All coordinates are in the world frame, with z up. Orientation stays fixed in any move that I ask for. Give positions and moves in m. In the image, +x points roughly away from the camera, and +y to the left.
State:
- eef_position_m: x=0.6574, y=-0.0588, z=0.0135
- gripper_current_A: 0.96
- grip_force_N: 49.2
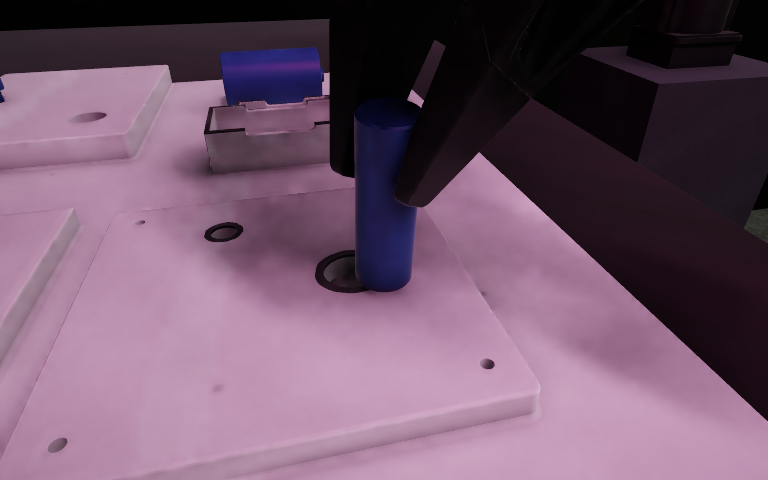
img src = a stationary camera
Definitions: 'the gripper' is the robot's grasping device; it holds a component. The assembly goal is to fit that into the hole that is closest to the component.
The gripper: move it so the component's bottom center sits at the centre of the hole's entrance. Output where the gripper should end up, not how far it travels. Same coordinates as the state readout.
x=0.6613, y=-0.0495, z=0.0119

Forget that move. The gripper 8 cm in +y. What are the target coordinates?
x=0.6574, y=0.0212, z=0.0135
